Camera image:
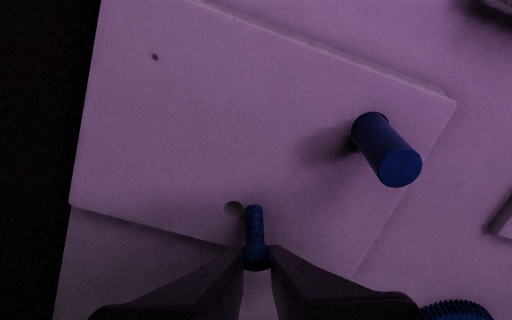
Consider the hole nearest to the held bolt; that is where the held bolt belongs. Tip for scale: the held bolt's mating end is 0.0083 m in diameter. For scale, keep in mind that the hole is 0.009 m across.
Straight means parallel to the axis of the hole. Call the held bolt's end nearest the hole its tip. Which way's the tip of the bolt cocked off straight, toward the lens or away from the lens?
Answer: Toward
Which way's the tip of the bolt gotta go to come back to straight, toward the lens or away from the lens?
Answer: Away
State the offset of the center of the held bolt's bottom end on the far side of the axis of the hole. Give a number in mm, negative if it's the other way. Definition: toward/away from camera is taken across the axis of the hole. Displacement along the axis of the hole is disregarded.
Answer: -2.3
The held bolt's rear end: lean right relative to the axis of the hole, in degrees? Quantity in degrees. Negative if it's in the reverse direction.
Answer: 2
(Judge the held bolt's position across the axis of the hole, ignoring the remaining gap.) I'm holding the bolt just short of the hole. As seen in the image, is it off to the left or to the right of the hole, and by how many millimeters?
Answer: To the right, 9.9 mm
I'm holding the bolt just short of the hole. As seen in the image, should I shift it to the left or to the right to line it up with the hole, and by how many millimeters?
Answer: To the left, 9.9 mm
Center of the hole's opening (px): (233, 209)
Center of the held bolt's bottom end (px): (254, 208)
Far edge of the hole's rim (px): (233, 216)
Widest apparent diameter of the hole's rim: 19 px
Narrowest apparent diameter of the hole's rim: 16 px
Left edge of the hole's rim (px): (223, 209)
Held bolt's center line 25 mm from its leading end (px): (256, 259)
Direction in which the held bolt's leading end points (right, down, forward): [-0.05, -0.79, 0.61]
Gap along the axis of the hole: 3.2 mm
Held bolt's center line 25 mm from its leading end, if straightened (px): (255, 242)
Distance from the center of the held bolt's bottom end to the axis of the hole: 10.1 mm
